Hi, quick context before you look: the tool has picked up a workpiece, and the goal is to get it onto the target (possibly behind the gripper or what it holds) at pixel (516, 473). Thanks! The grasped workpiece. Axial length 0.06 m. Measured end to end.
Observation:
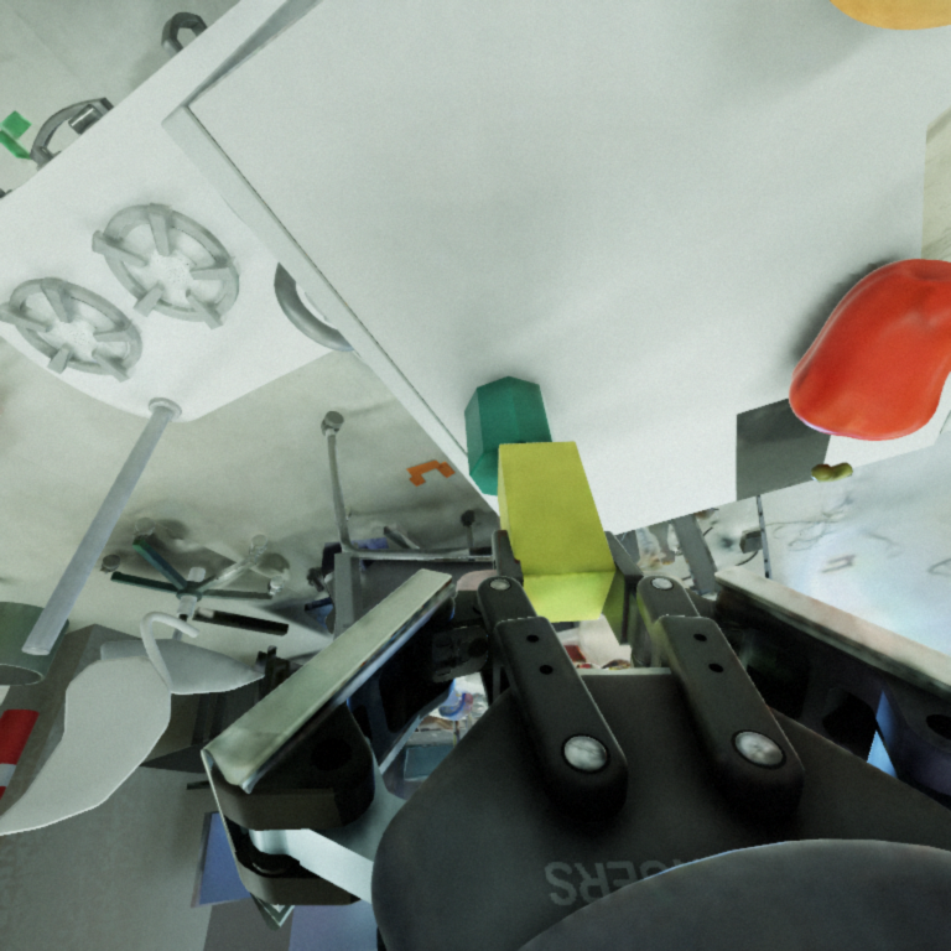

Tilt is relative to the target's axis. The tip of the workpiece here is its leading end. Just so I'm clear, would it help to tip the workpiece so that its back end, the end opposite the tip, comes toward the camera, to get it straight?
No
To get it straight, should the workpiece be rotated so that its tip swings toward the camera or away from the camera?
Toward the camera
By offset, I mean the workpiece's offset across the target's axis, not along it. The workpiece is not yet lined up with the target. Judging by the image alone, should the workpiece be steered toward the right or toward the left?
Toward the left
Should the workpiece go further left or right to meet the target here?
left
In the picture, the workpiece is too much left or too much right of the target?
Too much right
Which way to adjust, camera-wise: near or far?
Far.
